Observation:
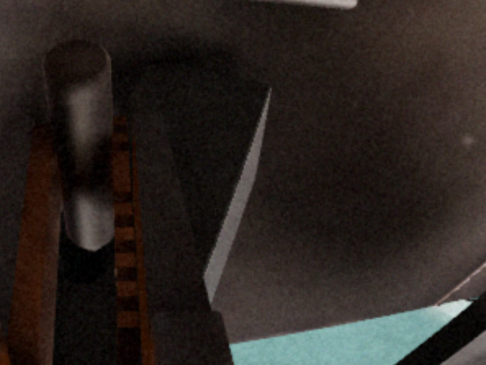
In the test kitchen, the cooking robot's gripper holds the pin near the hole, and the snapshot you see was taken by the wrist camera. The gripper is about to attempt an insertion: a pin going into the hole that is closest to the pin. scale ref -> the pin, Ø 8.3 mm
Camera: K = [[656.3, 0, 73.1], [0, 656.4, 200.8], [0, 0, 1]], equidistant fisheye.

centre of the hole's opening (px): [83, 262]
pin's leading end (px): [92, 245]
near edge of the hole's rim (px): [84, 283]
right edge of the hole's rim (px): [109, 260]

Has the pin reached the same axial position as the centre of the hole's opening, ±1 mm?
no
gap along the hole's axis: 5 mm
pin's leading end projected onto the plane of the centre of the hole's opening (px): [93, 261]
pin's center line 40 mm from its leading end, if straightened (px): [78, 55]
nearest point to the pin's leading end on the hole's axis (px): [81, 246]

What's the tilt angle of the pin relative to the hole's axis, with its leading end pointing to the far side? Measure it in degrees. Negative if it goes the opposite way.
+7.3

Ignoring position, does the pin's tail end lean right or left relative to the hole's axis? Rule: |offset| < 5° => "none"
none

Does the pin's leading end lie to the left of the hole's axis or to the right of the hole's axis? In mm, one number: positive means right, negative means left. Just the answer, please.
+2

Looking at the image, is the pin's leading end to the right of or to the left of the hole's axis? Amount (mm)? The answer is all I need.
right, 2 mm
